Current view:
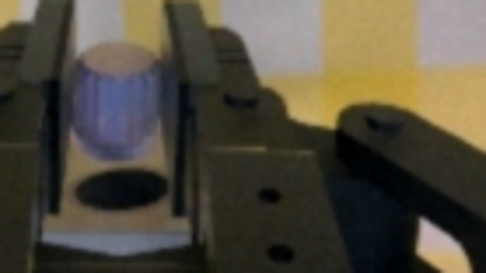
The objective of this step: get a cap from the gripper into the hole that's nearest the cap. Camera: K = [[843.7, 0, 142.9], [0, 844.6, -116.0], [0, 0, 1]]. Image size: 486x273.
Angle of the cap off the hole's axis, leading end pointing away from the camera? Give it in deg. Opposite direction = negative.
13
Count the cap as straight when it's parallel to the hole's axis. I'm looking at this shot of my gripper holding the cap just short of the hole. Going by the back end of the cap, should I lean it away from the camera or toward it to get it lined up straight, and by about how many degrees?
Away from the camera, 13°
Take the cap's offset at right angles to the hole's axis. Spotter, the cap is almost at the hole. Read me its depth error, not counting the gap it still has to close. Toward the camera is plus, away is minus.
-2.7 mm
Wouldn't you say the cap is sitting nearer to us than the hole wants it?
No
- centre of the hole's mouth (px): (122, 188)
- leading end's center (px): (116, 135)
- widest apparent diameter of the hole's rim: 96 px
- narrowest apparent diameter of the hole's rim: 41 px
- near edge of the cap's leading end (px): (117, 162)
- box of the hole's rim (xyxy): [74, 168, 170, 210]
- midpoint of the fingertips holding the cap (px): (118, 63)
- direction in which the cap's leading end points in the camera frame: [-0.03, 0.96, 0.28]
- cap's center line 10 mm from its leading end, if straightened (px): (113, 83)
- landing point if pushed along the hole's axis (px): (119, 182)
